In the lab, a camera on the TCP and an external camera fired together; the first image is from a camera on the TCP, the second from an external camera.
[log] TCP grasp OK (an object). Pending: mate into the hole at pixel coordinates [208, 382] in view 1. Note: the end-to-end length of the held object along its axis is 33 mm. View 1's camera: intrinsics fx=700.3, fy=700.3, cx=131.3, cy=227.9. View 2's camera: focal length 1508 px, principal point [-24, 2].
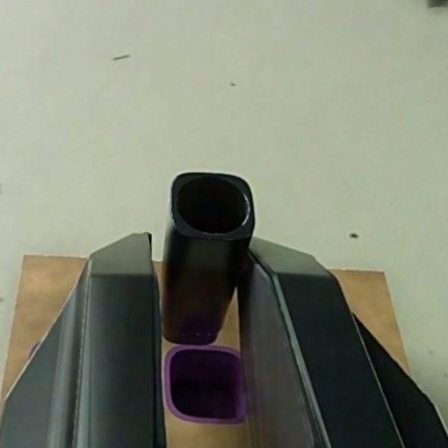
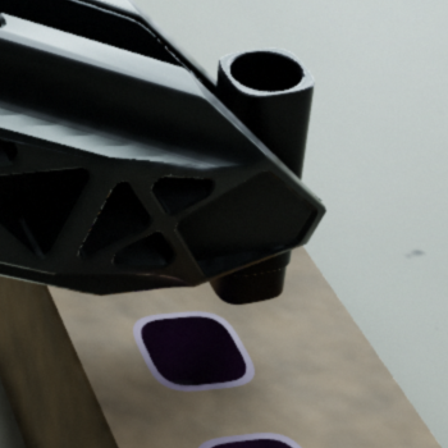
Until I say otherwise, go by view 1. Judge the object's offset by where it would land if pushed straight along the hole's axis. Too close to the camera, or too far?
Too far.

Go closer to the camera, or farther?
Closer.

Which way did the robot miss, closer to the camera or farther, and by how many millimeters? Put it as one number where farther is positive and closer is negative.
+6.1 mm

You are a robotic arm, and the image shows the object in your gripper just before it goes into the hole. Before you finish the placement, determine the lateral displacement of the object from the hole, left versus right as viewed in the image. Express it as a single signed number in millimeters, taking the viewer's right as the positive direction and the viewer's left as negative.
-5.4 mm

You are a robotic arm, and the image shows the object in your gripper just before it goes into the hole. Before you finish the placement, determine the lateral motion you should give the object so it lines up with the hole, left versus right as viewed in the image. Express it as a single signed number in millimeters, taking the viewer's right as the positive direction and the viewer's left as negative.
+5.4 mm

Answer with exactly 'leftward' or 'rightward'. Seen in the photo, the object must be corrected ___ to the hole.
rightward

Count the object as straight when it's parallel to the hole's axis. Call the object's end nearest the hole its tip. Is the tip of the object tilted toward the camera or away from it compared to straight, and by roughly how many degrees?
Away from the camera, 7.1°
